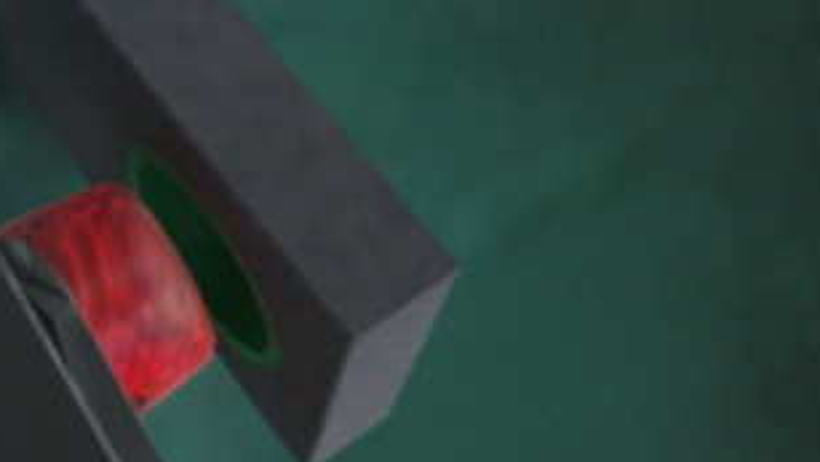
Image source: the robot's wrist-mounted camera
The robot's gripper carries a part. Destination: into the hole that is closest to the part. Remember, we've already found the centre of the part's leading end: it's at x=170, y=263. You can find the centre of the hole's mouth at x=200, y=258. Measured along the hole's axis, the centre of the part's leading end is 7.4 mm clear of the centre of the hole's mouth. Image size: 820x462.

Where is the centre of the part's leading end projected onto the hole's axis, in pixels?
x=157, y=286

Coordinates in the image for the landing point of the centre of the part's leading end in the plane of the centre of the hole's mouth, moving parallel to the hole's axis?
x=216, y=233

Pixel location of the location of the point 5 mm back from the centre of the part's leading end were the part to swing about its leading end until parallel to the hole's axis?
x=137, y=284

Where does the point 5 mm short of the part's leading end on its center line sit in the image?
x=136, y=283

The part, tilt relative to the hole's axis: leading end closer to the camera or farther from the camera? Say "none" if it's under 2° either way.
closer

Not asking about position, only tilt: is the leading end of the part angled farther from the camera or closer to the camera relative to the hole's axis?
closer

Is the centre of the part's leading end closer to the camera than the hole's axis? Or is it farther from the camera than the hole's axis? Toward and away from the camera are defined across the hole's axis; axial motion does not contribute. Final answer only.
closer

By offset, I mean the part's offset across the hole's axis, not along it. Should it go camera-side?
No.

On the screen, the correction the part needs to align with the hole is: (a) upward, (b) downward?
(b) downward

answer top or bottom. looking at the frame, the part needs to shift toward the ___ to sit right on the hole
bottom

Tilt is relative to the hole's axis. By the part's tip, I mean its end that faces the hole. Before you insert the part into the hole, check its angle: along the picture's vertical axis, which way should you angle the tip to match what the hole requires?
Up

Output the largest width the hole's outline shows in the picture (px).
224 px

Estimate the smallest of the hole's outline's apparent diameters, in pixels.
53 px

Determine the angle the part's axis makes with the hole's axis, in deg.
5°
